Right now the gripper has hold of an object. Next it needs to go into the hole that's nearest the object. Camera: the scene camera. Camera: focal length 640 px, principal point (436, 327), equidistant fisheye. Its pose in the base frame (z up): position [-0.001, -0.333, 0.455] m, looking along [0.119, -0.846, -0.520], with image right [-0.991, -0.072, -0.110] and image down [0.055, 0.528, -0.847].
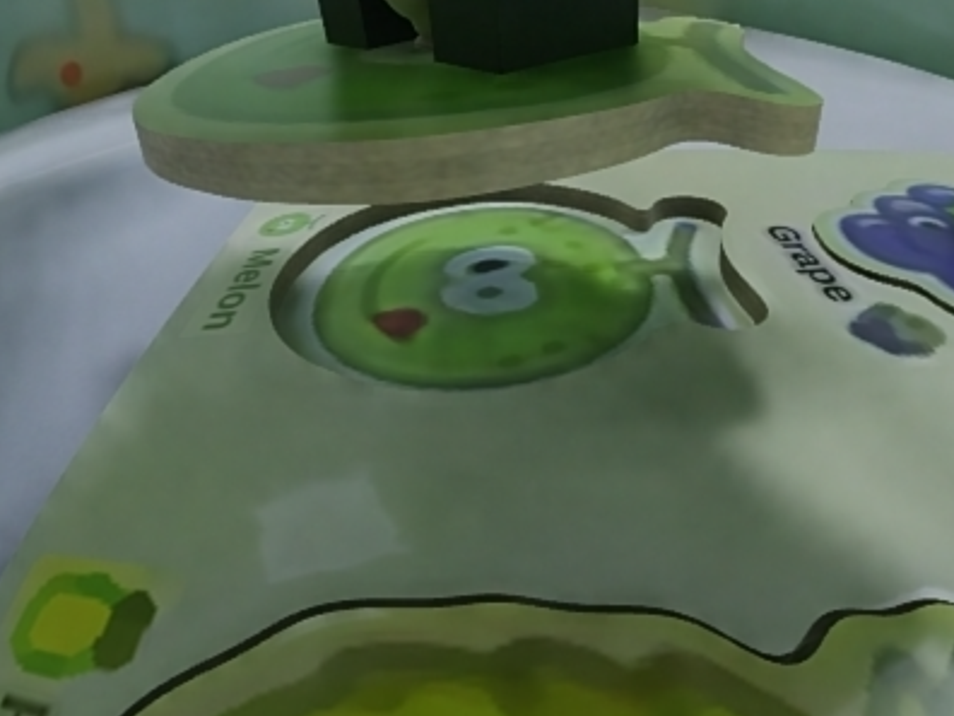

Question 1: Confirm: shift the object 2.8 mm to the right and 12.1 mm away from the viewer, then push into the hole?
Not yet. Tilt the object's upper end 3 deg to the left and 5 deg away from the viewer, pivoting on its bottom. Then make that move, and slide it straight in.
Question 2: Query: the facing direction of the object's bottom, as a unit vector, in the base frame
[0.05, -0.08, -1.00]
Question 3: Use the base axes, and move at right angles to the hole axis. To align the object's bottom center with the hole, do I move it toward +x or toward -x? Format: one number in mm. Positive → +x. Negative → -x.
-2.9
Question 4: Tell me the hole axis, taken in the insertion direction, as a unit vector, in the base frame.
[0.00, 0.00, -1.00]
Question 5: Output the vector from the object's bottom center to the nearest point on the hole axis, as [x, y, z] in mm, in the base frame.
[-2.9, -12.0, 0.0]
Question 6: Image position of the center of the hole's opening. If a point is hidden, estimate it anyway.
(526, 250)
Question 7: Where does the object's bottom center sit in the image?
(488, 77)
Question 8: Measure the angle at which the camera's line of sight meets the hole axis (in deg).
65
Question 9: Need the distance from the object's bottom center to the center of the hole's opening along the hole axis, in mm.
24.0
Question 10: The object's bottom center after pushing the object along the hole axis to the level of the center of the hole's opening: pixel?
(505, 298)
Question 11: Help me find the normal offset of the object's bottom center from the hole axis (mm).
12.4
